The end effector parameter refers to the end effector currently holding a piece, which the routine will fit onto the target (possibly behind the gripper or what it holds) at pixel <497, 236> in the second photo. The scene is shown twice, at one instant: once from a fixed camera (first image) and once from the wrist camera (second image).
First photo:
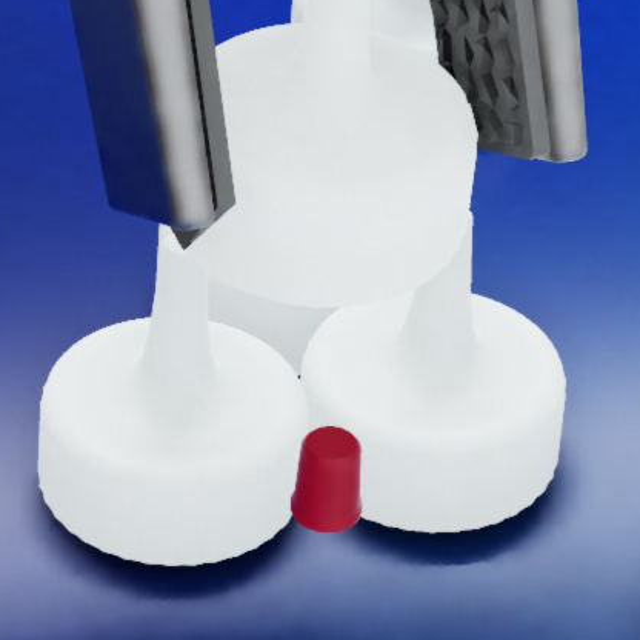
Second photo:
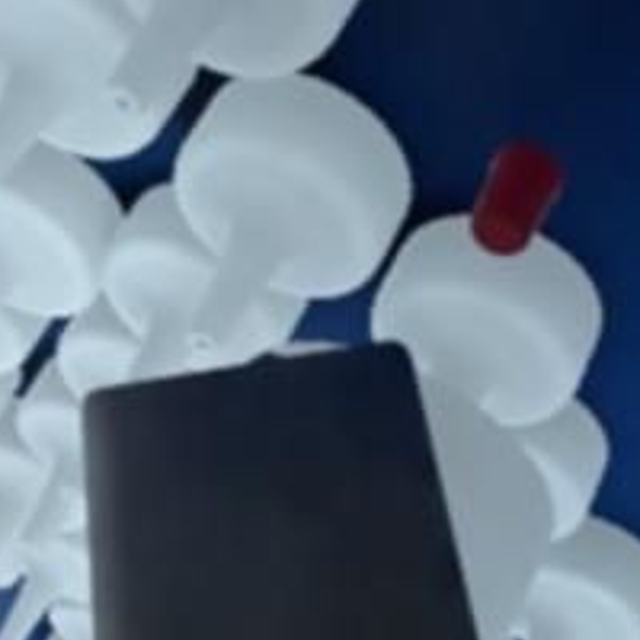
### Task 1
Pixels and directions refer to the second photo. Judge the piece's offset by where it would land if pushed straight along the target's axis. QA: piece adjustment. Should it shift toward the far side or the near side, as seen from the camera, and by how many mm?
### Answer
Far side, 4.0 mm

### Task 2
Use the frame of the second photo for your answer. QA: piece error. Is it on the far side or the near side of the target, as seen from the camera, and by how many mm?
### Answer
Near side, 4.0 mm

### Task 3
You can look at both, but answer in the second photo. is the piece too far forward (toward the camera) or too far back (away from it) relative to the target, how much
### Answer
too far forward, 4.0 mm

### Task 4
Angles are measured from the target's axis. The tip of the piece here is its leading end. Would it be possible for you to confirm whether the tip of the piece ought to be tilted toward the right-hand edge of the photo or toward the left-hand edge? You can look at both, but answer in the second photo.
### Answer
It ought to be tilted toward the left-hand edge.
